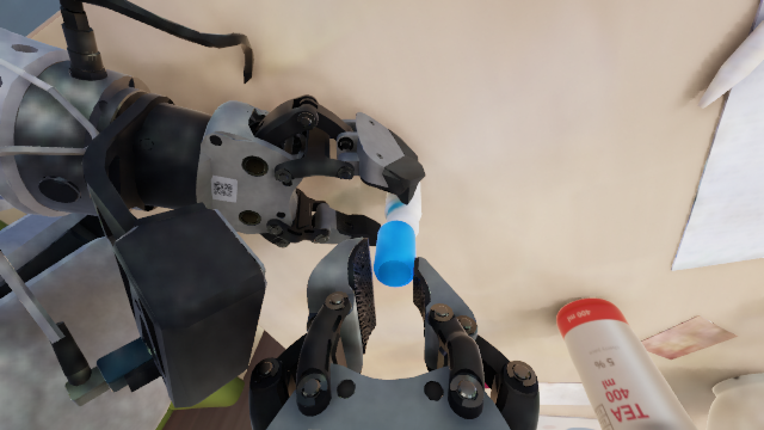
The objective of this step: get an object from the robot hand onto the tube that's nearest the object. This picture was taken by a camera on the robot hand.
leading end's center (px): (396, 236)
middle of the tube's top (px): (402, 230)
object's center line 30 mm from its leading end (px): (395, 266)
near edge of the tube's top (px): (403, 217)
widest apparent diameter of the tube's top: 33 px
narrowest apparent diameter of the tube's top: 25 px
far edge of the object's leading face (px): (395, 251)
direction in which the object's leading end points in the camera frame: [0.07, -0.50, 0.86]
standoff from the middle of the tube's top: 2.8 mm
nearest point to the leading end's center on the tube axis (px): (402, 233)
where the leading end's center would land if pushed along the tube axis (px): (396, 233)

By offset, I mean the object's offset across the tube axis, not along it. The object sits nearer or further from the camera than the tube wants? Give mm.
Further, 2.7 mm.

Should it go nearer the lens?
Yes

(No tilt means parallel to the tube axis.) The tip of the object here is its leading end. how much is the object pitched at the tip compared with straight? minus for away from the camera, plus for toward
-8°

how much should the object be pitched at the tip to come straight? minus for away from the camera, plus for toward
+8°
